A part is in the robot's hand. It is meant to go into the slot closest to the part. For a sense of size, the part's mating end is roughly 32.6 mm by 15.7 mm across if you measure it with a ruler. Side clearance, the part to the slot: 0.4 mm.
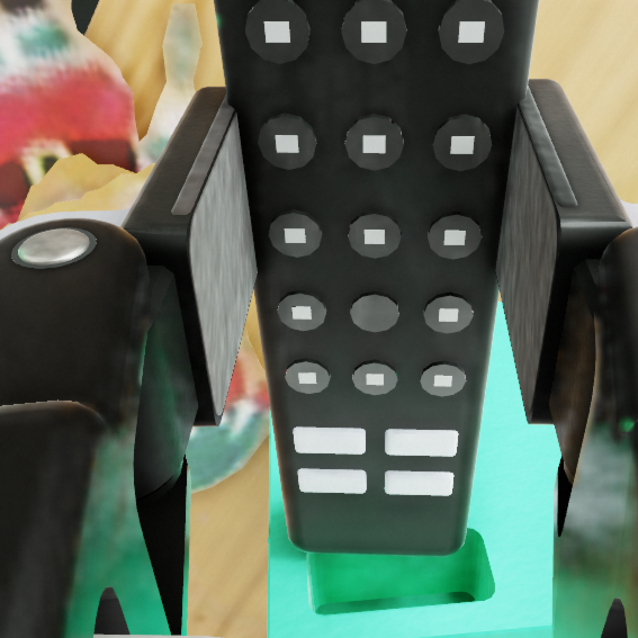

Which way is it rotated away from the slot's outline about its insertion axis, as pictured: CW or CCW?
CW
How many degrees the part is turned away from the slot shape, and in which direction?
7° clockwise
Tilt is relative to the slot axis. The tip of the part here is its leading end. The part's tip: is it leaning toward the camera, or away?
away
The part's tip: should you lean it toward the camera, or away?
toward
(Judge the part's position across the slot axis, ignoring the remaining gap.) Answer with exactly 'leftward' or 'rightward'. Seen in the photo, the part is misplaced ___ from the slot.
leftward
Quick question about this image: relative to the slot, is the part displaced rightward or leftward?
It's displaced leftward.
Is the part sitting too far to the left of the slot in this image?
Yes
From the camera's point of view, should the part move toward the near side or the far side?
Toward the near side.
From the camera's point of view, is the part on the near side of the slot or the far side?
The far side.
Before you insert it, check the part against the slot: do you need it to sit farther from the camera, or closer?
Closer
